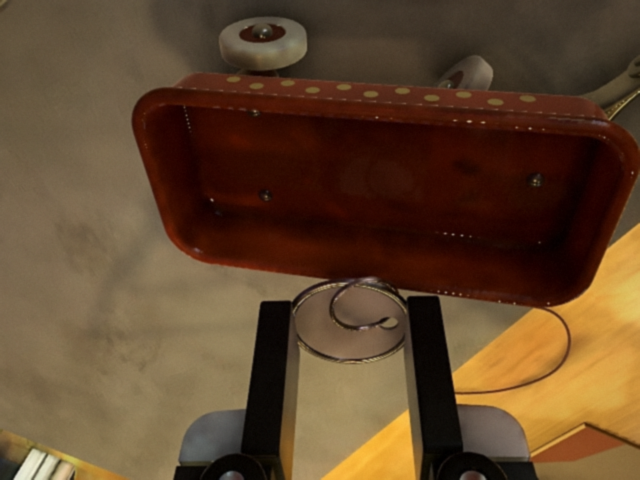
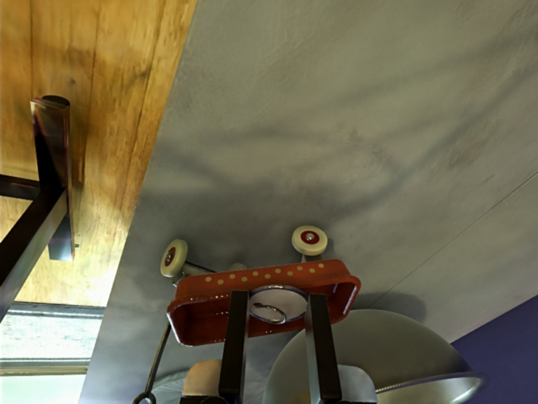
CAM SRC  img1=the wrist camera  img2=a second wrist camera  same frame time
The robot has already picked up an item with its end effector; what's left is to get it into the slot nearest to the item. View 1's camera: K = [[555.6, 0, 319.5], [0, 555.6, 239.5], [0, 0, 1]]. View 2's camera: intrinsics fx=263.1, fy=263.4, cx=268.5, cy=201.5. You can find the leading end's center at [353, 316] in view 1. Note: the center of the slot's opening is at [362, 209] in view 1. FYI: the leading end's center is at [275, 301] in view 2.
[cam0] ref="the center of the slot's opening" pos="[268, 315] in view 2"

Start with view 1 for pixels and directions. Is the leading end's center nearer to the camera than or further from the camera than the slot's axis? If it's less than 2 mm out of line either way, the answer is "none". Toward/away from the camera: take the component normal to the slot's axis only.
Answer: further
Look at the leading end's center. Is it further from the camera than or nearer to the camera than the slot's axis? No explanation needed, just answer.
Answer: further
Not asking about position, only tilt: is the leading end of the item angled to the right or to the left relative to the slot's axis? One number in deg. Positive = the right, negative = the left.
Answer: -11
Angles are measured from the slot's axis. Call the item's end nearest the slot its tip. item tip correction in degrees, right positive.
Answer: 11
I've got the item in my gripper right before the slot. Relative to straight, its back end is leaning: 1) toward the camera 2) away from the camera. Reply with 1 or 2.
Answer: 1
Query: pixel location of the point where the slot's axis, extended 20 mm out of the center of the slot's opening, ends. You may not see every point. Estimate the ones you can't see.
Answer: [344, 276]
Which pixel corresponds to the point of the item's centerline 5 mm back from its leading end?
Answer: [353, 333]
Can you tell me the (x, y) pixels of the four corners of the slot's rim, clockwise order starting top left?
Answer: [133, 102], [636, 140], [569, 306], [180, 255]
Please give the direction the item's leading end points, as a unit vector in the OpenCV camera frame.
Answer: [0.03, -0.68, 0.73]
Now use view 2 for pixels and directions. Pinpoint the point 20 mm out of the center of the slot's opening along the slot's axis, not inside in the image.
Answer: [275, 354]
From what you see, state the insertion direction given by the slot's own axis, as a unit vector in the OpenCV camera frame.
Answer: [-0.17, -0.63, 0.75]
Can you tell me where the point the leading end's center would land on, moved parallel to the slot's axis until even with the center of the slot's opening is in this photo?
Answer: [272, 286]
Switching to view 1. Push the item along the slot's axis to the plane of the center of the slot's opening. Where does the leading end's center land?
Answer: [359, 293]
